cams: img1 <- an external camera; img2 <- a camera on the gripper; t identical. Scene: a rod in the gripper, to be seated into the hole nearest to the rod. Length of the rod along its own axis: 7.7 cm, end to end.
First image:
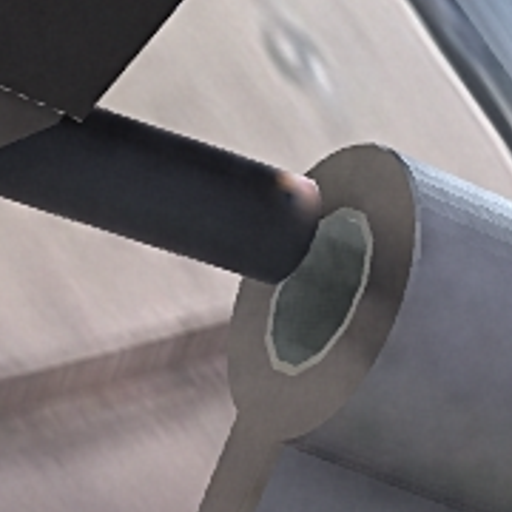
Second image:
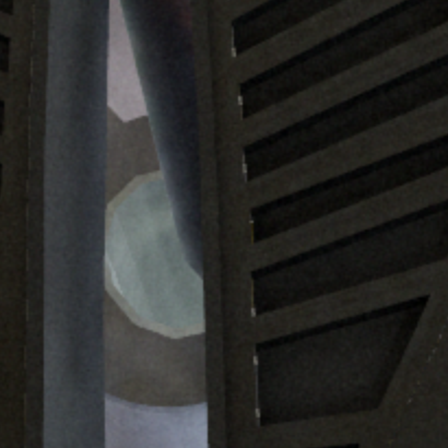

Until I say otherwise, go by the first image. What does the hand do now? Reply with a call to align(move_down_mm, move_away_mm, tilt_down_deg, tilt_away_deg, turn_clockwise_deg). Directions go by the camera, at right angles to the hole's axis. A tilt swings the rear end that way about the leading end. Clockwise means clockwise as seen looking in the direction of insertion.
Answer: align(4.5, -3.9, -4, -4, 0)

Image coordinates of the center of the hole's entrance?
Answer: (318, 291)

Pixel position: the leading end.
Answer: (300, 235)

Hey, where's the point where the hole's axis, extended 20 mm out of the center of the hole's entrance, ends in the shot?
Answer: (155, 225)

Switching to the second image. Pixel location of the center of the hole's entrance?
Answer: (174, 250)

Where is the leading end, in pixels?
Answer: (228, 244)

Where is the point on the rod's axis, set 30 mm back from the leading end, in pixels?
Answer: (190, 68)

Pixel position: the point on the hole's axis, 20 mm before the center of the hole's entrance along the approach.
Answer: (144, 156)

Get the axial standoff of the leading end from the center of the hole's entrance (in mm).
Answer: 2.2 mm

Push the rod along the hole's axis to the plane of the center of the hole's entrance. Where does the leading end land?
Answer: (231, 254)

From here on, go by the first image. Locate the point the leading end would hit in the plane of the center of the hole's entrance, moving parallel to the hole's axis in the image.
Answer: (317, 242)
